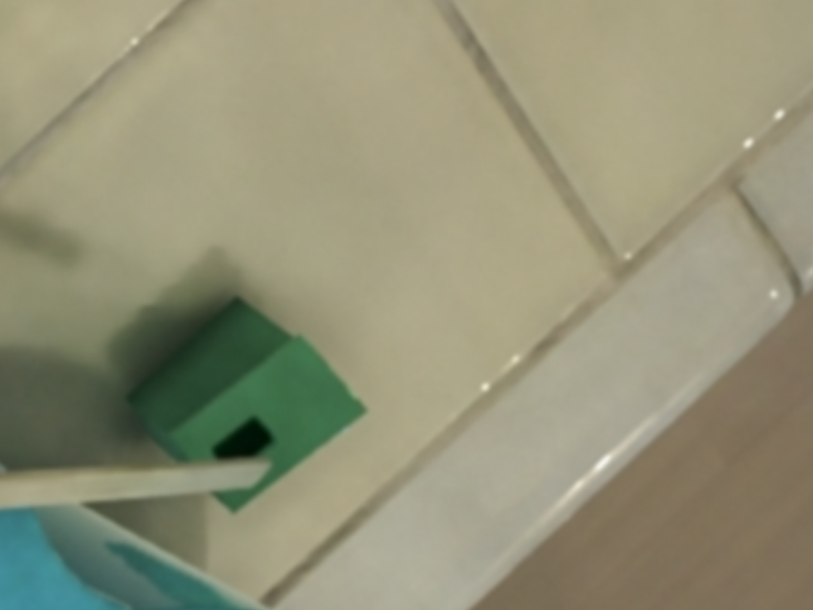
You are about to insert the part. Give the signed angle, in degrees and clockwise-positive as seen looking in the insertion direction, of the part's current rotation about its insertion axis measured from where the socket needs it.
-9°

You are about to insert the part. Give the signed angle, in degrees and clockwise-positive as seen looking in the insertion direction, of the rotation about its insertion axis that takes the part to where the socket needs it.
+9°

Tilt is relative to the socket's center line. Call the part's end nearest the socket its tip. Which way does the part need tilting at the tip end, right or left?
Left

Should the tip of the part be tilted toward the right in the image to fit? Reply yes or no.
no

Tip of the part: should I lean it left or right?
Left.

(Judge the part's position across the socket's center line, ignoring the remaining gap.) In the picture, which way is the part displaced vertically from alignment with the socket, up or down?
Down

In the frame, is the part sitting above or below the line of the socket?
Below
